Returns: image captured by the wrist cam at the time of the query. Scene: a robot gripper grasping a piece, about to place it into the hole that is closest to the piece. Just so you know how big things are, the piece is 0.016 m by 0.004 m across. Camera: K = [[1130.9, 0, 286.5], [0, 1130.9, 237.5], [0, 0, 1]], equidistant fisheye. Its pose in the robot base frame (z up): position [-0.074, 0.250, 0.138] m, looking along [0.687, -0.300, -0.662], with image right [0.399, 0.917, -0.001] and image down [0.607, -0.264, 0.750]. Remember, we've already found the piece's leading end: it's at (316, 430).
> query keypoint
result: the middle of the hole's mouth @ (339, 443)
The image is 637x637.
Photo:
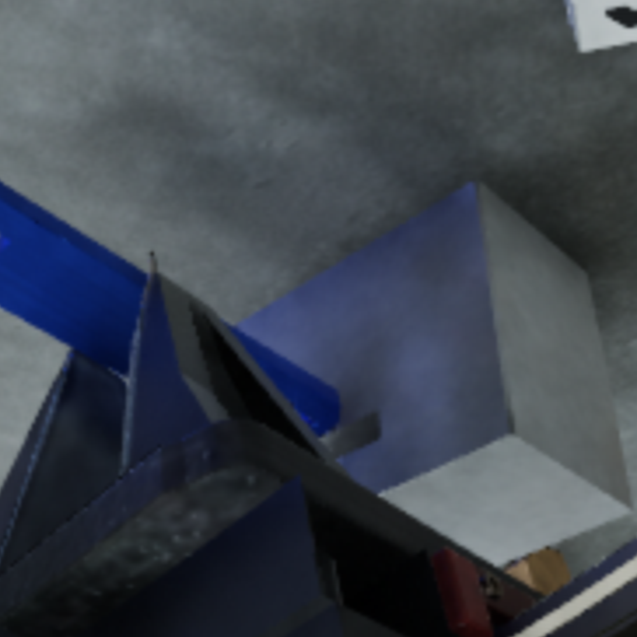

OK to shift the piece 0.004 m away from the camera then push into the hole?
No. That move goes the wrong way. Twist the piece 12 degrees clockwise, as seen from its rear end. Move the piece 0.004 m toward the camera. Then push it straight in.
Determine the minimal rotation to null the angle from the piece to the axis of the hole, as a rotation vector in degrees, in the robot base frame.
[0, 0, 1]
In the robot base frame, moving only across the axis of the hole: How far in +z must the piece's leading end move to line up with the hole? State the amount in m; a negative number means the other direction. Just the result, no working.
+0.003
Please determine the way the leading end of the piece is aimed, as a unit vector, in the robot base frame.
[0.94, 0.34, 0.00]
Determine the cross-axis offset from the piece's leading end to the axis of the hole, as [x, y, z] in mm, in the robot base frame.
[-1.0, 2.6, 2.6]
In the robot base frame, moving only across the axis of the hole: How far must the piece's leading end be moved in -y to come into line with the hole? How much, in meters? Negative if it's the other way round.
-0.003
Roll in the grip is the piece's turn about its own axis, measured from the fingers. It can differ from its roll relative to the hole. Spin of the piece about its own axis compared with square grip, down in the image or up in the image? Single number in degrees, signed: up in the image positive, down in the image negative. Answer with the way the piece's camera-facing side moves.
-2
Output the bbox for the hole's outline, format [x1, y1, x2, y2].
[301, 408, 380, 476]
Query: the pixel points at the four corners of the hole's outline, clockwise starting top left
(301, 447), (379, 408), (380, 438), (301, 476)
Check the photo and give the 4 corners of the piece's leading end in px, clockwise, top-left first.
(287, 441), (342, 400), (346, 418), (290, 459)
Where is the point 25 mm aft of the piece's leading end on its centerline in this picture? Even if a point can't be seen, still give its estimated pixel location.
(208, 368)
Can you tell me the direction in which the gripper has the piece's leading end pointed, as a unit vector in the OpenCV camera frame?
[0.69, 0.48, 0.54]
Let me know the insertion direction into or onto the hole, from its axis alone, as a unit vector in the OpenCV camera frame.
[0.70, 0.48, 0.54]
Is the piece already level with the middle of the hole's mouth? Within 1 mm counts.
no
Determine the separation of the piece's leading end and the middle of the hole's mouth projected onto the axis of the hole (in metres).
0.003 m
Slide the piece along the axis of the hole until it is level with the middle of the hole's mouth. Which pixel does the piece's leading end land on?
(326, 436)
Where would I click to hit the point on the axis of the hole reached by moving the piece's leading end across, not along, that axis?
(329, 437)
